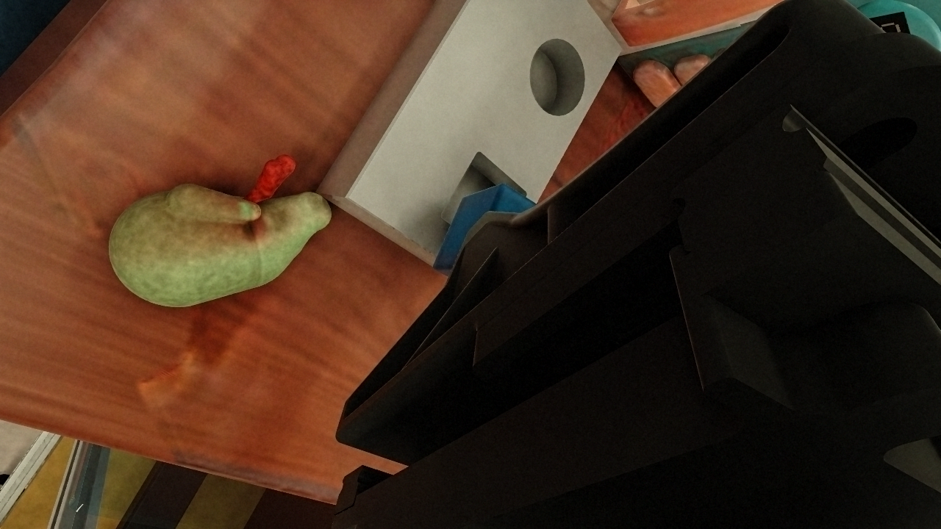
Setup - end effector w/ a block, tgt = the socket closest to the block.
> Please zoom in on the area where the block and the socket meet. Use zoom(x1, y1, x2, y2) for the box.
zoom(300, 60, 660, 420)
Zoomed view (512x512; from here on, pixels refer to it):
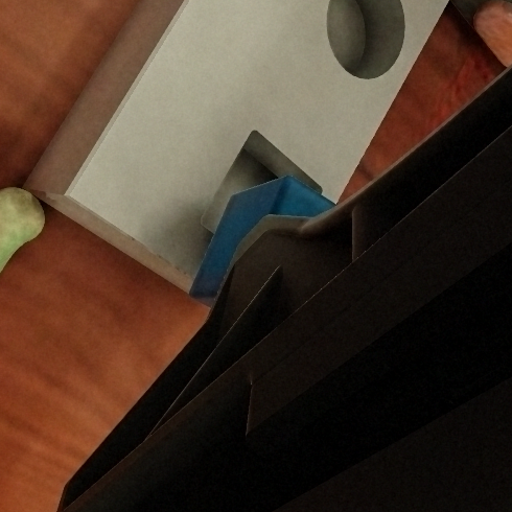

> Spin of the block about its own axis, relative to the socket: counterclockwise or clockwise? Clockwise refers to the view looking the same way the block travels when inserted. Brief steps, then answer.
Across its leading end, its midline runs from [233, 321] to [275, 219]
Matched to the socket, that would run from [231, 319] to [278, 221]
So it's rolled about 4° counterclockwise
Answer: Counterclockwise

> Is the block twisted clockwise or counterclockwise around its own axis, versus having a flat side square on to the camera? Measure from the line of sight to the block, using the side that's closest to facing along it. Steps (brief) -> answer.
Across its leading end, its midline runs from [233, 321] to [275, 219]
Square to the camera, that would run from [261, 325] to [248, 213]
So it's rolled about 32° clockwise
Answer: Clockwise

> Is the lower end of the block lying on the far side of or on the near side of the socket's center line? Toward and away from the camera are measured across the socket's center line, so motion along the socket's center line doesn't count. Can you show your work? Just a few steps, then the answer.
Leading end at [255, 269], socket at [264, 205]
Gap along the axis ≈ 12.9 mm
Pushed straight in, it lands at [231, 262]
Its miss has a component of 21.8 px to the near side
Scale that way ≈ 2.88 px/mm
Offset = 21.8 / 2.88 = 7.6 mm
Answer: Near side

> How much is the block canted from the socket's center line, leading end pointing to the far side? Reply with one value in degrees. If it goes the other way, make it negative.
7
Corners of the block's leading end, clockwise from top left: [230, 192], [318, 245], [279, 344], [185, 296]
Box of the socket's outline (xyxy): [198, 127, 324, 277]
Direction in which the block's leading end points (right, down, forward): [-0.45, 0.03, 0.89]
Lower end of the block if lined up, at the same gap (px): [290, 208]
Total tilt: 13 degrees
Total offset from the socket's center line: 19.9 mm
